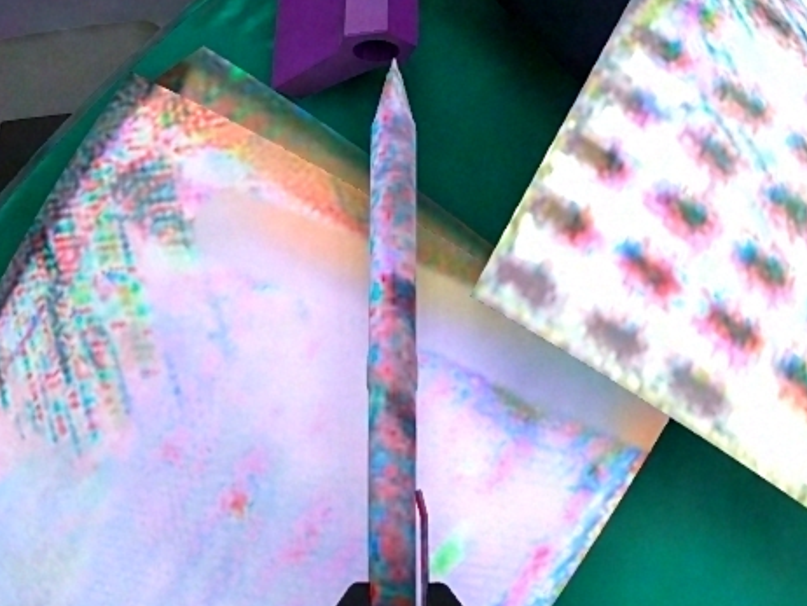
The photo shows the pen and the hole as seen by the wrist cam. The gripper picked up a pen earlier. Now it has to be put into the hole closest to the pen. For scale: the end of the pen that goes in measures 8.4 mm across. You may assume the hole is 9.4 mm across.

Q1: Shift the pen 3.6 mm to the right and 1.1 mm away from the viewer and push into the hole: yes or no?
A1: No. That move goes the wrong way. Tilt the pen's back end 6 degrees away from the viewer, pivoting on its leading end. Shift the pen 3.6 mm to the left and 1.1 mm away from the viewer. Then slide it straight in.
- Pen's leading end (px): (394, 59)
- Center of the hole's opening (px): (376, 50)
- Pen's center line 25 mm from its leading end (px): (394, 168)
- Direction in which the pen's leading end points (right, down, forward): [0.00, -1.00, 0.03]
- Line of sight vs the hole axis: 61 degrees
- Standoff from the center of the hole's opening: 2.6 mm
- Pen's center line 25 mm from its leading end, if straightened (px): (392, 173)
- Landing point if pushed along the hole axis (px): (394, 48)
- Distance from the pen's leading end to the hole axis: 3.8 mm
